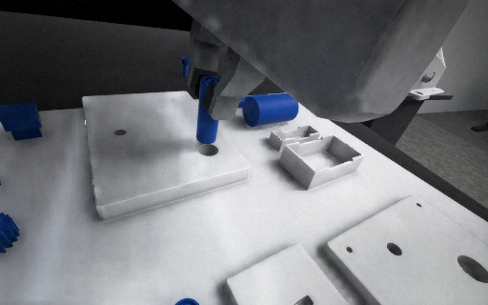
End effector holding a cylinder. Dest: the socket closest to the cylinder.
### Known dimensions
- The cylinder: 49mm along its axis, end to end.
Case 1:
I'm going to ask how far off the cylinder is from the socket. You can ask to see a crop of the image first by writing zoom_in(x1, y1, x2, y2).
zoom_in(150, 50, 290, 190)
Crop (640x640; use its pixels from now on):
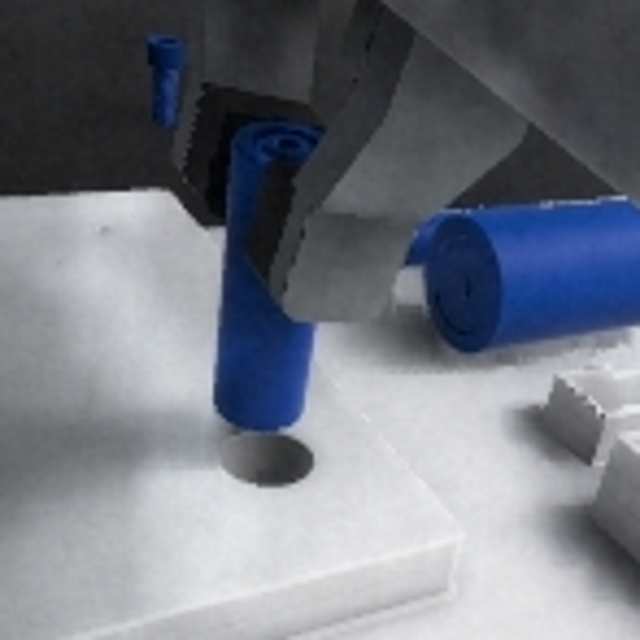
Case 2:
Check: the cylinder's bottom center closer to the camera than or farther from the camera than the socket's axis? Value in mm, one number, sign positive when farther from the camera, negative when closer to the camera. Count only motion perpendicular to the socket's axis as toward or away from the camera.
4.0
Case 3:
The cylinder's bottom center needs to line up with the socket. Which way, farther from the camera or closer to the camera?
closer
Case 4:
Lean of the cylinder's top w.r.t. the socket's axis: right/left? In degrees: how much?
1.3° right
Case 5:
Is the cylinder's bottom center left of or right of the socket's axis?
left
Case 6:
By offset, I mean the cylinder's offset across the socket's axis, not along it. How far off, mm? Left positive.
2.3 mm
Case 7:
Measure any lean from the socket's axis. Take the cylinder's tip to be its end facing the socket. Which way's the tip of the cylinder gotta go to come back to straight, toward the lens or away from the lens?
Toward
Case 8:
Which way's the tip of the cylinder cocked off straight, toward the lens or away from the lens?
Away
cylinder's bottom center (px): [258, 404]
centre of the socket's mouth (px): [266, 457]
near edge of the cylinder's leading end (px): [255, 433]
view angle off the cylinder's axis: 51.4°
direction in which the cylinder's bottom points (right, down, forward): [-0.19, 0.74, 0.65]
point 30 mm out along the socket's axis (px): [280, 308]
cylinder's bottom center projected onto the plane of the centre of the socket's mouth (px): [255, 443]
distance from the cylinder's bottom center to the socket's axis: 4.6 mm
